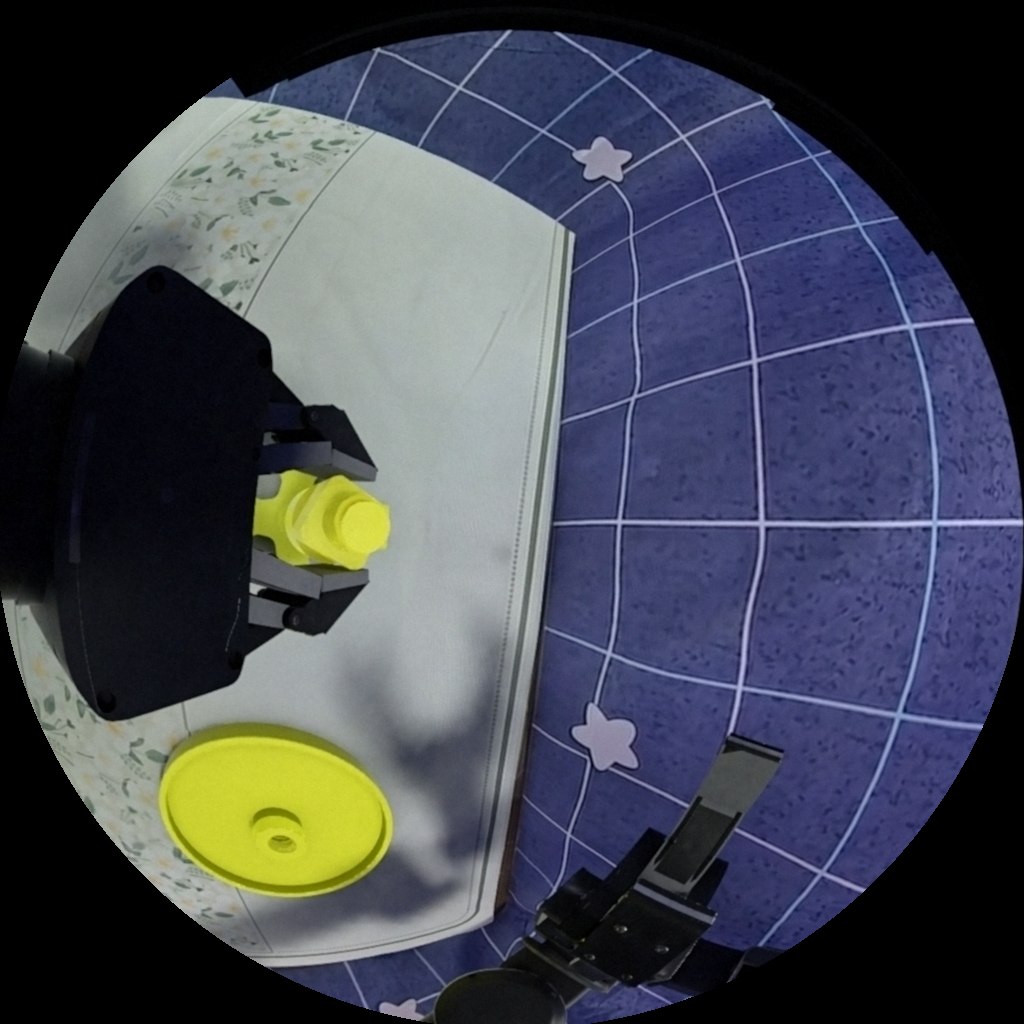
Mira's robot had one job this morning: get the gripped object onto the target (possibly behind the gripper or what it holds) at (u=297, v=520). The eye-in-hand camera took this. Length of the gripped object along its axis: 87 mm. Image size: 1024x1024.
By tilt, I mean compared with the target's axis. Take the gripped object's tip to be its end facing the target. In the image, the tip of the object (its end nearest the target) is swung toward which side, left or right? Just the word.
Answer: left
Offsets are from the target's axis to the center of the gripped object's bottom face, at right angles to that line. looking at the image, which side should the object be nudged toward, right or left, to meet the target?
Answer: left
